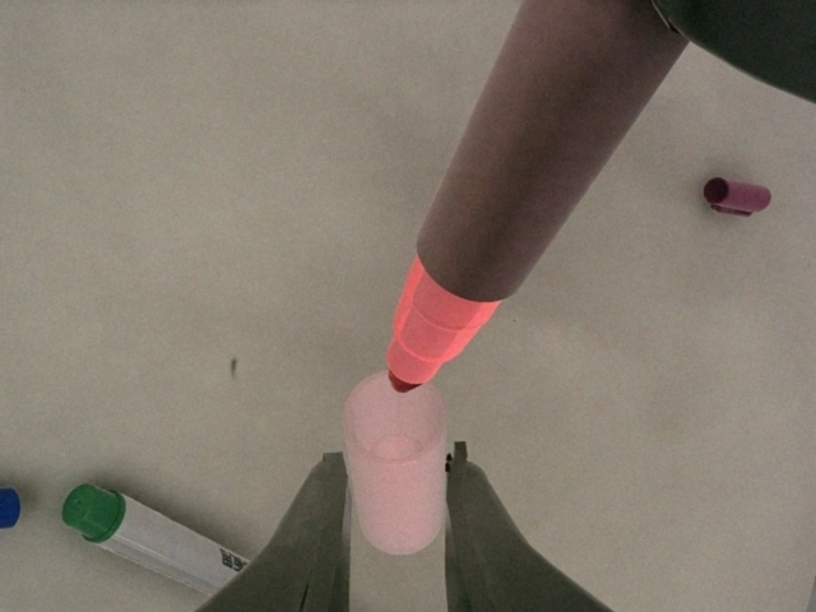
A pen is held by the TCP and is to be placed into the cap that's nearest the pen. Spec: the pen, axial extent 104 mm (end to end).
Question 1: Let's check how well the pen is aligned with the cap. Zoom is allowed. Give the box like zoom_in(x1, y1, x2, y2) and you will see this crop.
zoom_in(210, 200, 530, 520)
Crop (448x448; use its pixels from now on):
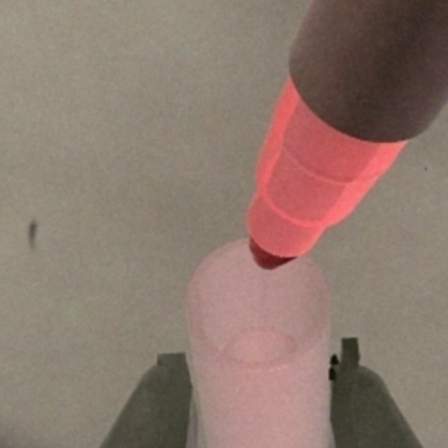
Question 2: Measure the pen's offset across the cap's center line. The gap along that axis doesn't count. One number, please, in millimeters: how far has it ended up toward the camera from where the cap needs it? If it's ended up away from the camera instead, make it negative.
-2 mm
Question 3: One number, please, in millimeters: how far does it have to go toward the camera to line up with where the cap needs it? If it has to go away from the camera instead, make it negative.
+2 mm
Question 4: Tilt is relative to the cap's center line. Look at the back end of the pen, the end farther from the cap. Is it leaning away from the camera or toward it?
Away
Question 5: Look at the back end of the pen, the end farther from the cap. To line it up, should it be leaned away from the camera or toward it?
Toward it
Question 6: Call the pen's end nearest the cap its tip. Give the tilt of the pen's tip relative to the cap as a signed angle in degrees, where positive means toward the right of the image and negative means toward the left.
-17.3°
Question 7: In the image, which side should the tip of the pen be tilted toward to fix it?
Right
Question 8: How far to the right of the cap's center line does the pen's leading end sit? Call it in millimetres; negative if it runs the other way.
1
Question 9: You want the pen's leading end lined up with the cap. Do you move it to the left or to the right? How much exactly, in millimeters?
left, 1 mm
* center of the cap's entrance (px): (257, 302)
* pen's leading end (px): (264, 262)
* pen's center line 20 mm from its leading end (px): (340, 129)
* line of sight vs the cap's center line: 22.3 degrees
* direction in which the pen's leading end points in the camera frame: [-0.28, 0.55, 0.79]
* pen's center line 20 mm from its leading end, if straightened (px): (258, 147)
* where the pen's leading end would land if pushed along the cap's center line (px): (265, 279)
